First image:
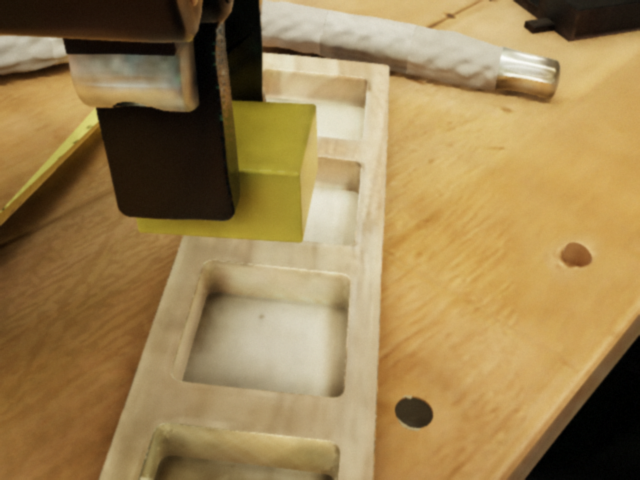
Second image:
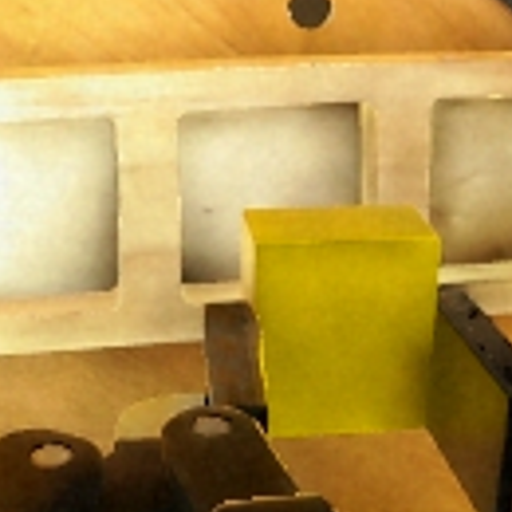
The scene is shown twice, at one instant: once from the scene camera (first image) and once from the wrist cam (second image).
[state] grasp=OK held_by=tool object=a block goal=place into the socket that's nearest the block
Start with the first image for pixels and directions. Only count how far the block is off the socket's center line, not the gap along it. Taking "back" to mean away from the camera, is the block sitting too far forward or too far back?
too far back

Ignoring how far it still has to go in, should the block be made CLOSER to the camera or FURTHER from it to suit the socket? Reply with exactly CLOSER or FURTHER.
CLOSER

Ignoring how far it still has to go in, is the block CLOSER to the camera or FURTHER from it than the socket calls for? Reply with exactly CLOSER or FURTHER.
FURTHER

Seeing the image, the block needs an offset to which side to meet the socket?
The right

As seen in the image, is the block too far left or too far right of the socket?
Too far left

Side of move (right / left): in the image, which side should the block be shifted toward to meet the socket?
Right

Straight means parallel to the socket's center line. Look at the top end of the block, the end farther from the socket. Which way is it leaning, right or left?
Left

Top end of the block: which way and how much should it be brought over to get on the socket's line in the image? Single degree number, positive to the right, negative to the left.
3°

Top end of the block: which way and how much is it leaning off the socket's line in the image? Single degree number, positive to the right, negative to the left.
-3°

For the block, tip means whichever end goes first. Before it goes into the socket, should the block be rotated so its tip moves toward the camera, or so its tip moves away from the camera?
It should be rotated so its tip moves away from the camera.

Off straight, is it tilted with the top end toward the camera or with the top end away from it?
Top away

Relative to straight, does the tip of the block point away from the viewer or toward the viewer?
toward
